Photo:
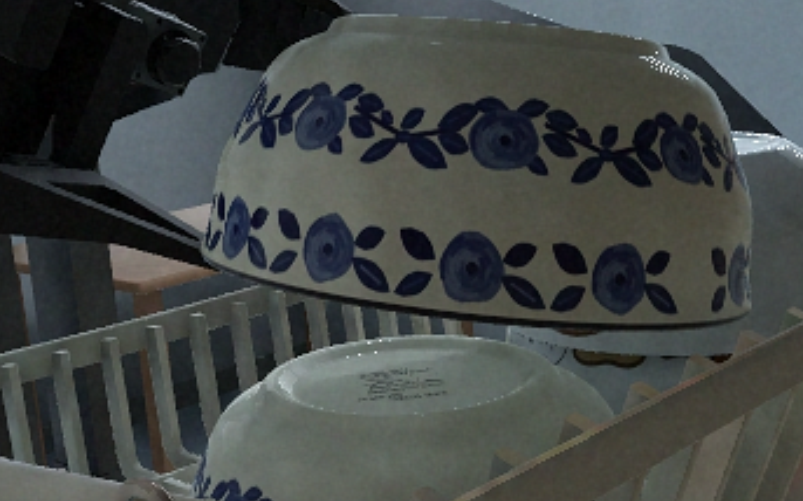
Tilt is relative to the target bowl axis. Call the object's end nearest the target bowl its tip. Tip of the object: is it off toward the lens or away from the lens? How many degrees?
Toward the lens, 4°
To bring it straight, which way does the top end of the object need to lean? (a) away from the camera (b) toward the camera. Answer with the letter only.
b
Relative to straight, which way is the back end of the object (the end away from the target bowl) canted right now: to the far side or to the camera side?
Far side
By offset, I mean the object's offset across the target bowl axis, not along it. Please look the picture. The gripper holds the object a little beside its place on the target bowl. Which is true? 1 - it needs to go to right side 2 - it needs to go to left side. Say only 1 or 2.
2
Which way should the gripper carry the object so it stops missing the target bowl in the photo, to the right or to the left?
It should carry it to the left.
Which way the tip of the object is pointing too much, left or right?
It points too much to the left.
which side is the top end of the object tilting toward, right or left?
right
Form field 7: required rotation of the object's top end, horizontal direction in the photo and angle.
Left, 9°
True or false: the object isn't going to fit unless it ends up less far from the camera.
False
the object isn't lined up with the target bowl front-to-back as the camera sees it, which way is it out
forward, toward the camera
